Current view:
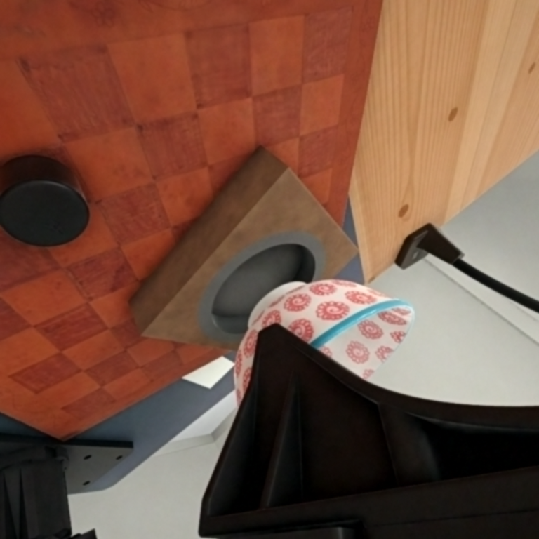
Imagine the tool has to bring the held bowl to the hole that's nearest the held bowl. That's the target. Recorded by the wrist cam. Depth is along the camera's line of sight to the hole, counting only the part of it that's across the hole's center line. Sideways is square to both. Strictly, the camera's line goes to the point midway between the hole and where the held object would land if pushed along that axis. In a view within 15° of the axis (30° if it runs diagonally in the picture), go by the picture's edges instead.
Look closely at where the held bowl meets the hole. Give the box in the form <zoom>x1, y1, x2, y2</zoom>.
<zoom>180, 200, 370, 390</zoom>
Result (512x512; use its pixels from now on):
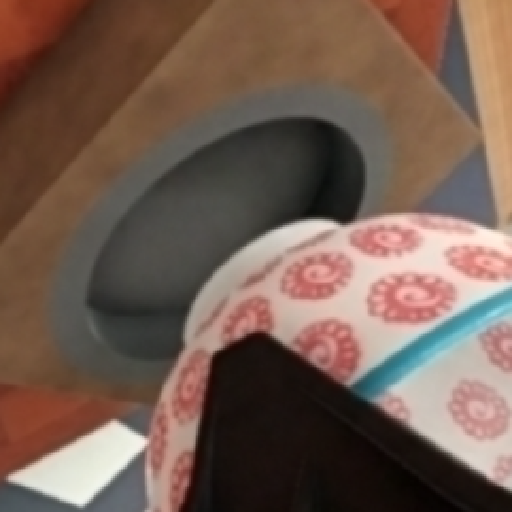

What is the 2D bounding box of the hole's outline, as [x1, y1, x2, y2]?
[86, 117, 365, 360]

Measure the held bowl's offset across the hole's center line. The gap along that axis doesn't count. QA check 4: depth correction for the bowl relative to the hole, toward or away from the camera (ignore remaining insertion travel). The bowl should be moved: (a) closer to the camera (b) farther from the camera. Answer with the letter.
a

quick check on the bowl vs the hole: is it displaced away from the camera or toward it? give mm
away from the camera, 1.4 mm

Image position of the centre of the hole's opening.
[235, 249]

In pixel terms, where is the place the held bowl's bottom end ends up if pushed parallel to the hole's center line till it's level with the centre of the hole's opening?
[237, 250]

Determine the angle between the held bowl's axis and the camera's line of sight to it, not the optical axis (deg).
61°

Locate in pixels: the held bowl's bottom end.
[270, 292]

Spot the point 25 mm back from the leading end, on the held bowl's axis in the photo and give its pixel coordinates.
[326, 367]

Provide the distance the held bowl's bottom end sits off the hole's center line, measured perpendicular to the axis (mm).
1.5 mm
